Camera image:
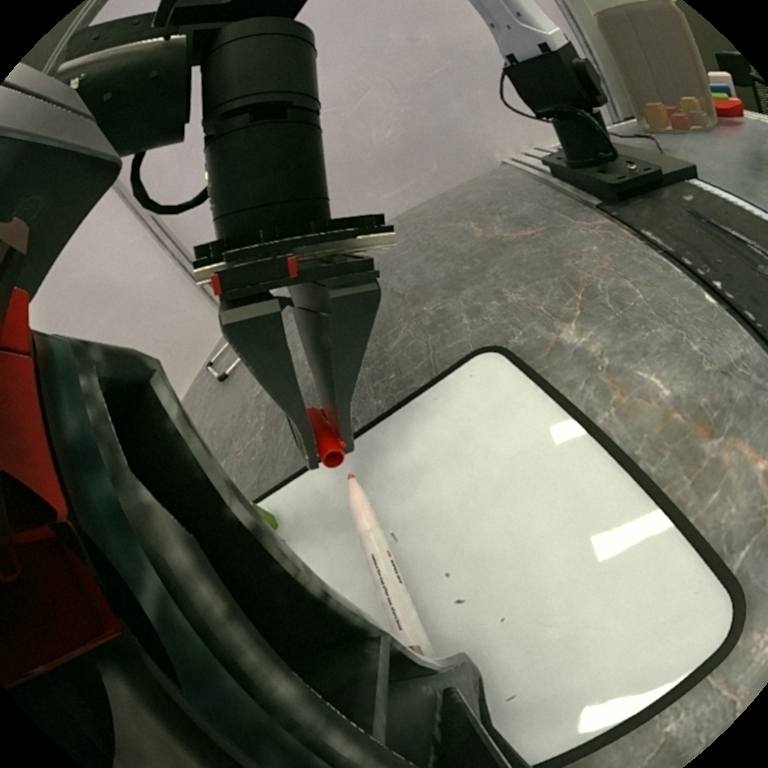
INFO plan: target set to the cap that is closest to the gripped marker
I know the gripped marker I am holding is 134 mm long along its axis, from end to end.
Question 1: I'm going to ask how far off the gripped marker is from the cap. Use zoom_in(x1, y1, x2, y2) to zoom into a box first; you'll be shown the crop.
zoom_in(300, 430, 400, 530)
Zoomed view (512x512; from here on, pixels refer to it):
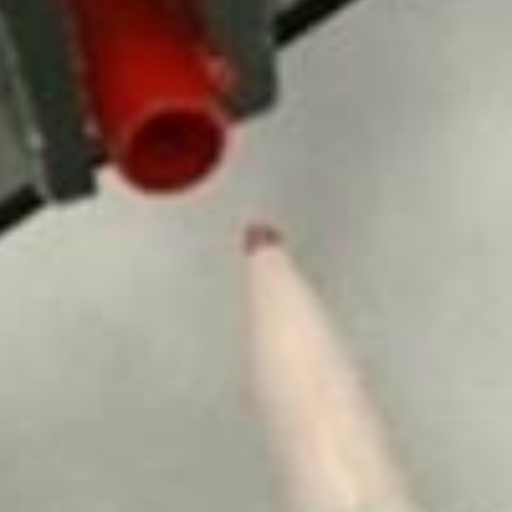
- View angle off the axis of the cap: 41°
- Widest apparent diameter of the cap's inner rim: 102 px
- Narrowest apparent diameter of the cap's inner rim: 77 px

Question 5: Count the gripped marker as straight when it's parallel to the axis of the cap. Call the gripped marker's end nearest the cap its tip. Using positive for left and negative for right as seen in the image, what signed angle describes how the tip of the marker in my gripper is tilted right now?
-8°

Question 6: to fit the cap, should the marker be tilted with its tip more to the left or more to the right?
left
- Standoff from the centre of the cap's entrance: 5.3 mm
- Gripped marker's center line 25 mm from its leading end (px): (334, 458)
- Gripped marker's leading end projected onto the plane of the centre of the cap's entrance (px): (234, 188)
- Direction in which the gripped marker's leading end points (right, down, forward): [-0.31, -0.54, 0.78]

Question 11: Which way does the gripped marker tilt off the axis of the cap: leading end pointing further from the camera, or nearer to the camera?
Nearer

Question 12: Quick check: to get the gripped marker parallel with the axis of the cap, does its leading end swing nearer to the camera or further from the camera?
Further
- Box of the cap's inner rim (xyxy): [124, 108, 221, 190]
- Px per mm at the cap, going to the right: 11.6

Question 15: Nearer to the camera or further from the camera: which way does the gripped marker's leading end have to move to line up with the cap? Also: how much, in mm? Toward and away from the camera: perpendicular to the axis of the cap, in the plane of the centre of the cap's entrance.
Nearer, 7.4 mm

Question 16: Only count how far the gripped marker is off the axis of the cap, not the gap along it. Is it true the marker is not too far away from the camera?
No
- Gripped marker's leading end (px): (254, 225)
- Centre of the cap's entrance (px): (172, 150)
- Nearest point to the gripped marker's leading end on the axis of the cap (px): (192, 187)
